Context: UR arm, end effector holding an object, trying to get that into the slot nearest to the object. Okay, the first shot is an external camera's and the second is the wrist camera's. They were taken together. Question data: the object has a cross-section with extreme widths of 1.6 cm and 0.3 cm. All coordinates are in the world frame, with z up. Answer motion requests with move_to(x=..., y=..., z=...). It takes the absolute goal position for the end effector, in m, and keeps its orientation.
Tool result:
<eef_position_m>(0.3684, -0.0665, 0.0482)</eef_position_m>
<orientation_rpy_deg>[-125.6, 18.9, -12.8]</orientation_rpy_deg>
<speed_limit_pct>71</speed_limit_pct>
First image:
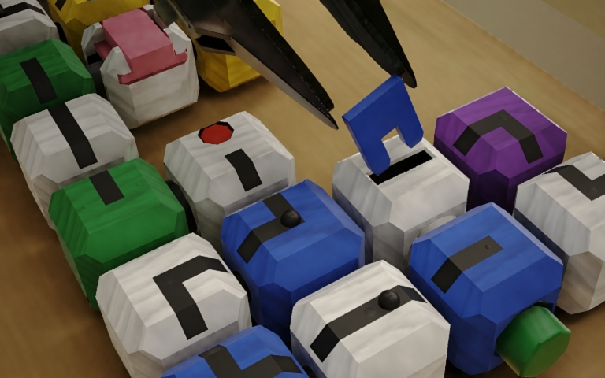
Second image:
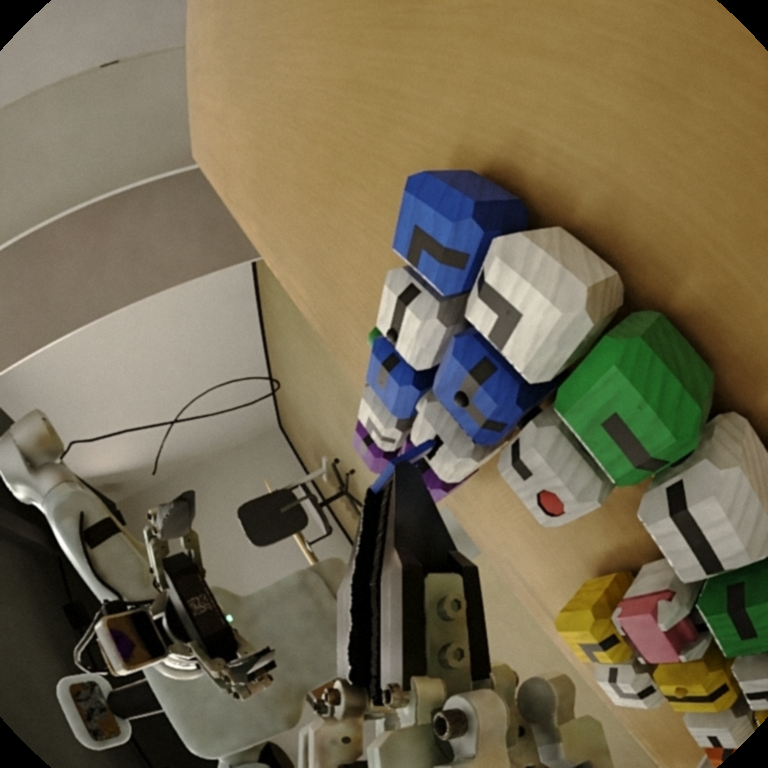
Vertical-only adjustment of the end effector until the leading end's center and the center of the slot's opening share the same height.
move_to(x=0.3684, y=-0.0665, z=0.0450)
